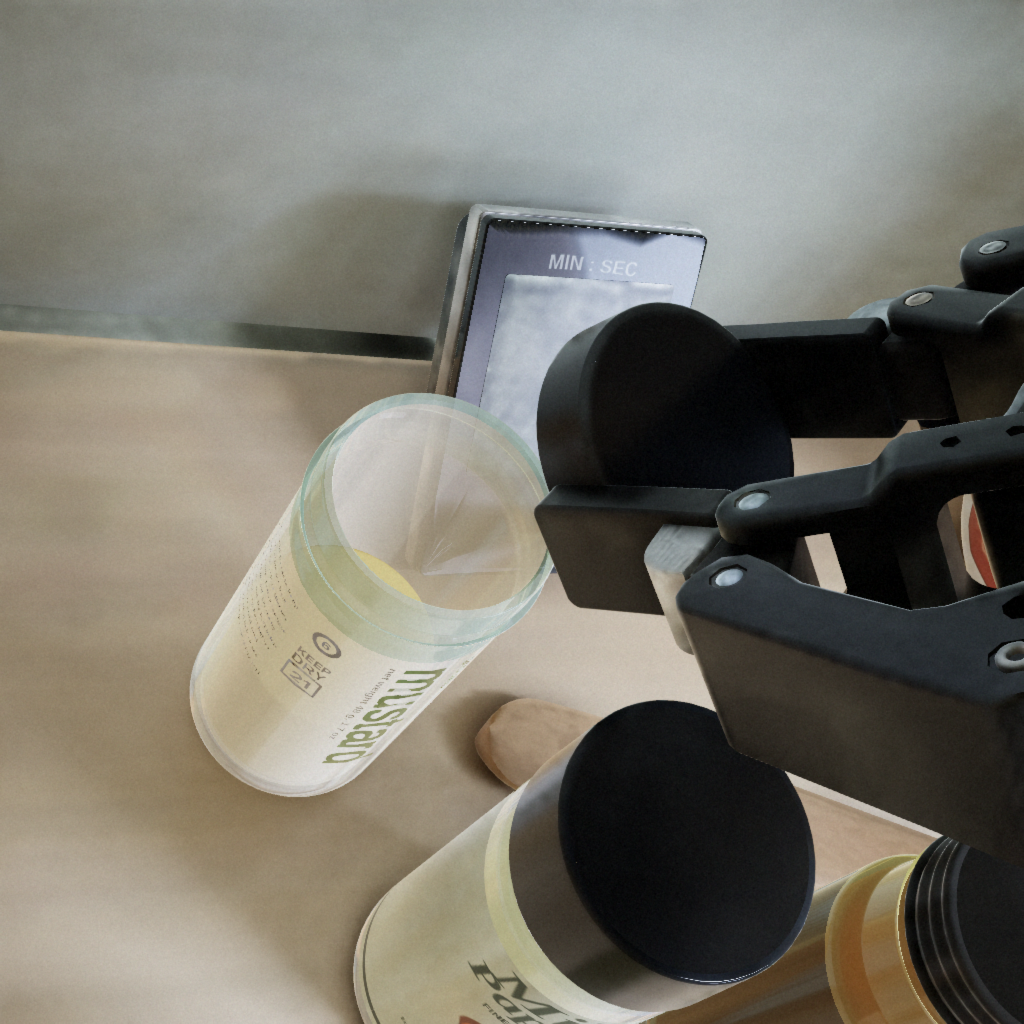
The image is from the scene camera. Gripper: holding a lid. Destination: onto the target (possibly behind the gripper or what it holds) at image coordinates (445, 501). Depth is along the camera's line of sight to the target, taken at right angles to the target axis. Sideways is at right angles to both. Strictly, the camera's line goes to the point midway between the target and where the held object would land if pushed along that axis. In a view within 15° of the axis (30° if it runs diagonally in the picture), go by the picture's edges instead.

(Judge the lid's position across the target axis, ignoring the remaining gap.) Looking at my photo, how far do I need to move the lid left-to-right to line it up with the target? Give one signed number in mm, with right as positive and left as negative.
-22 mm
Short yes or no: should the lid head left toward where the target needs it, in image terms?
Yes
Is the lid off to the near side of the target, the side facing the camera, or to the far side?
far
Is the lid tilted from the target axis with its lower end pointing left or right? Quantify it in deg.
left, 16°
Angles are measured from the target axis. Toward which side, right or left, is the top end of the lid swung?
right
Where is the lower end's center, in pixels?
(648, 455)
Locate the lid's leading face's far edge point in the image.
(712, 377)
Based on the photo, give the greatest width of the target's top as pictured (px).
257 px
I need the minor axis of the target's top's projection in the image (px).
207 px
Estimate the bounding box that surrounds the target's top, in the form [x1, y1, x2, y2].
[322, 389, 561, 620]
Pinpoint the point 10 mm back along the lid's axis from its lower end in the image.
(684, 439)
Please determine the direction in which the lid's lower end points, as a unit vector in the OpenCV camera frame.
[-0.58, 0.25, 0.78]
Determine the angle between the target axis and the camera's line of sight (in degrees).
35°
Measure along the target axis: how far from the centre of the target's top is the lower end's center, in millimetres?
14 mm
